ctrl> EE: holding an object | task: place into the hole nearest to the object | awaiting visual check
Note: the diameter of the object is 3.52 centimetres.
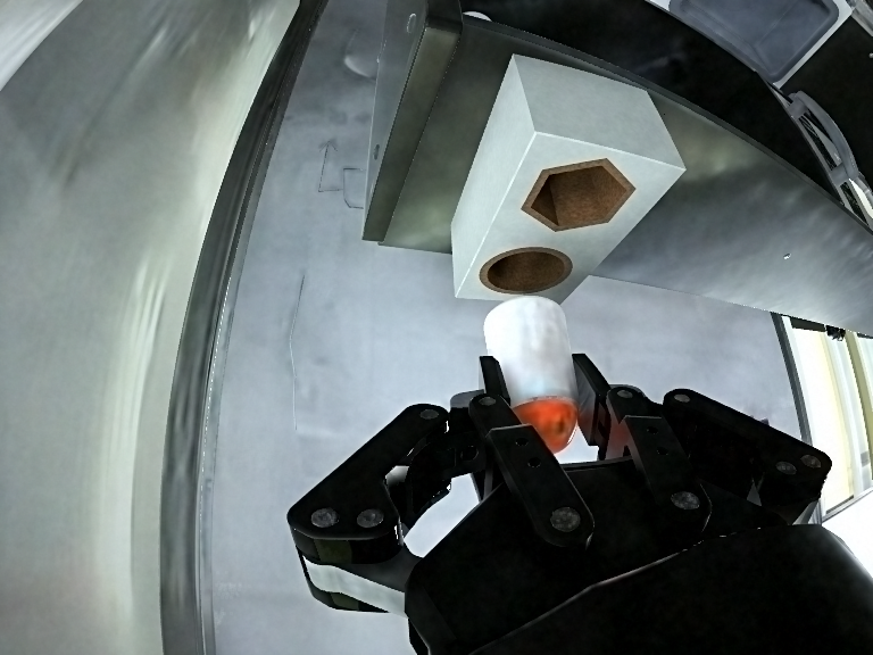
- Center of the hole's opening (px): [526, 272]
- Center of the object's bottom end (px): [523, 320]
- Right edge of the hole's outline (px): [564, 268]
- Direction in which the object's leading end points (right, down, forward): [-0.01, -0.79, 0.61]
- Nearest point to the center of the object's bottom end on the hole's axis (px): [532, 322]
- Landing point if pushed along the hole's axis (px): [517, 269]

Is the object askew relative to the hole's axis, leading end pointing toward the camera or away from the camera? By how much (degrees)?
Away, 15 degrees

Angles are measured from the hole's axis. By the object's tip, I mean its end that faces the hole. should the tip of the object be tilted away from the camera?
no

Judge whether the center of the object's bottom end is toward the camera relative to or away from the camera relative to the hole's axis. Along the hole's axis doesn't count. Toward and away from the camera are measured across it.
Toward

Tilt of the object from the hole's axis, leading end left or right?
Left
